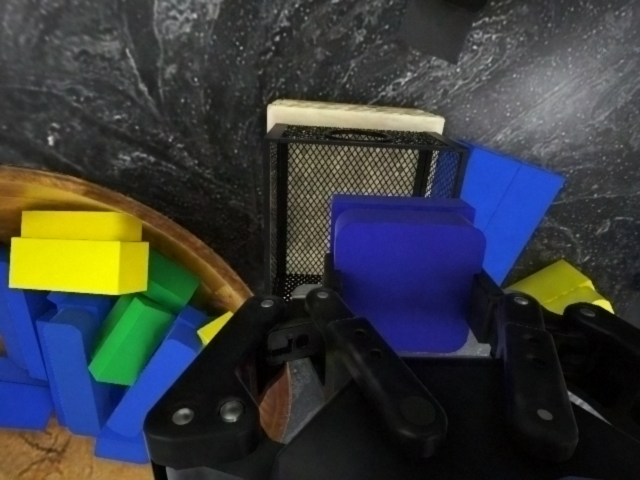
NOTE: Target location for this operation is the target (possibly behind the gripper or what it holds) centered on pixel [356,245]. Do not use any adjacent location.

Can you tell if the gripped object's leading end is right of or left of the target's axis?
Right

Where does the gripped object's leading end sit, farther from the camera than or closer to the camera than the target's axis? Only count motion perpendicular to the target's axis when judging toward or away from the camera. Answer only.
Farther

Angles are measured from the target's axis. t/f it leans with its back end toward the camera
true
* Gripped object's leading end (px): (390, 256)
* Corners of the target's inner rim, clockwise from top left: (269, 141), (463, 151), (425, 328), (270, 321)
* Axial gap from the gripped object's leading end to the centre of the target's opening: 9.8 mm
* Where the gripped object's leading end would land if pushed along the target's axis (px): (387, 248)
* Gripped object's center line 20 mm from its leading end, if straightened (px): (398, 275)
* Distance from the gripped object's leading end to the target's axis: 17.0 mm
